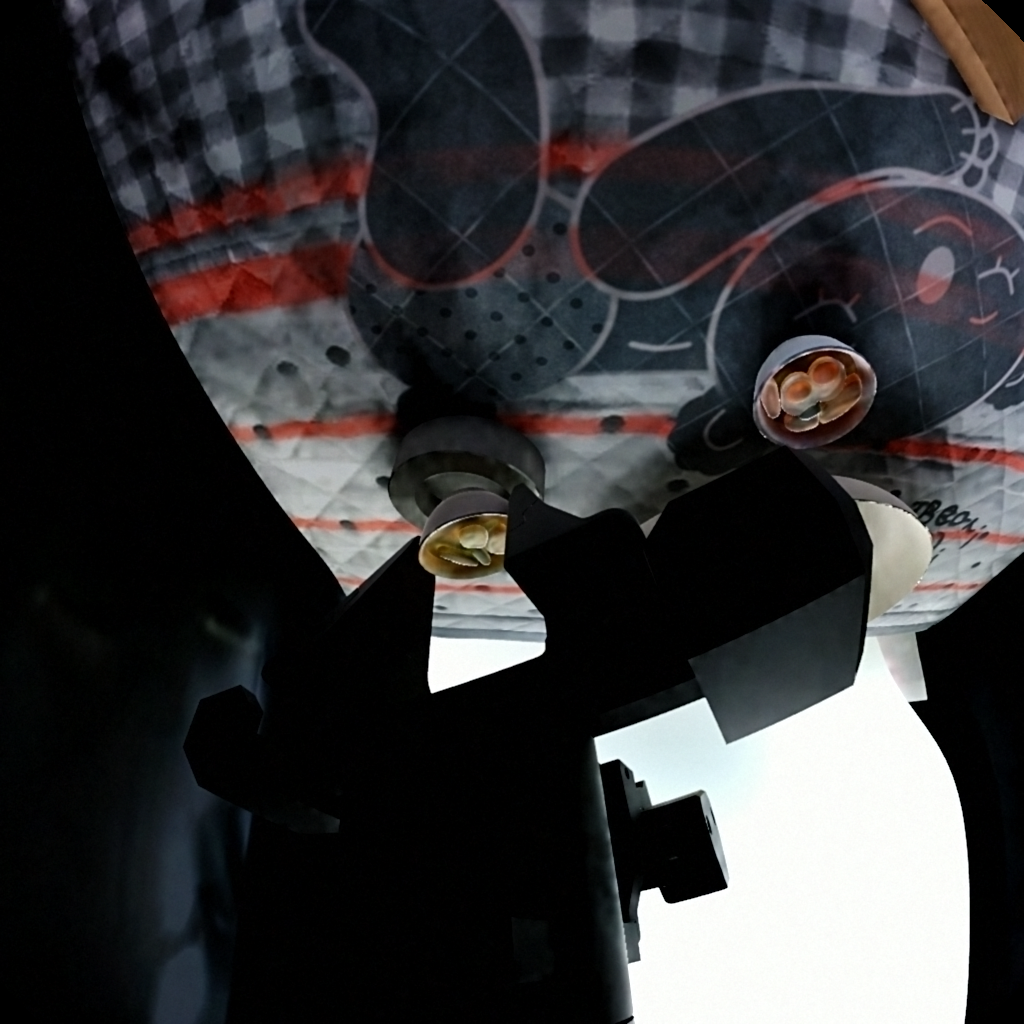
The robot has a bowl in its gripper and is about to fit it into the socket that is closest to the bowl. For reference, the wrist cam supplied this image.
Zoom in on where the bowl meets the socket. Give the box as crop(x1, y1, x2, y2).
crop(350, 420, 560, 630)
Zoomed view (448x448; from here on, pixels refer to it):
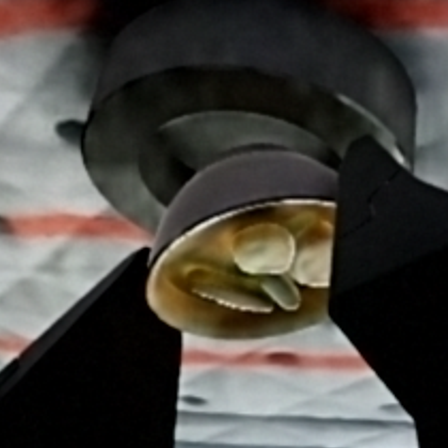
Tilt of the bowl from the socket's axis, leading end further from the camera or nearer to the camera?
Further
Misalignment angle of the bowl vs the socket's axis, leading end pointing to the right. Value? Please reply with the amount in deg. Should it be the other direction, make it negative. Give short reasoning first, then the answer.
Leading end at [249, 182]
20 mm back along its center line: [270, 275]
If it were straight, that would be at [233, 279]
The difference has a component of 35.7 px to the right
At about 5.99 px/mm, that's 35.7 / 5.99 = 6.0 mm
Its tail end leans asin(6.0 / 20) = 17° that way, so its leading end points to the left
Final answer: -17
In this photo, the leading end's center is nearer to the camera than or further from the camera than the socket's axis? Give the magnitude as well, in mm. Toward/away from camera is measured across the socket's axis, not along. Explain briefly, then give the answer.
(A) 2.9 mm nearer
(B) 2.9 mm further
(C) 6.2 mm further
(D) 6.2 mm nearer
Leading end at [249, 182], socket at [244, 180]
Gap along the axis ≈ 4.6 mm
Pushed straight in, it lands at [253, 161]
Its miss has a component of 19.5 px nearer to the camera
Scale that way ≈ 3.16 px/mm
Offset = 19.5 / 3.16 = 6.2 mm
Final answer: D
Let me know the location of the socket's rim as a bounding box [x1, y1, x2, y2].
[137, 110, 352, 238]
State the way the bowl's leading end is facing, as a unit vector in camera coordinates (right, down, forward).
[-0.22, -0.79, 0.58]
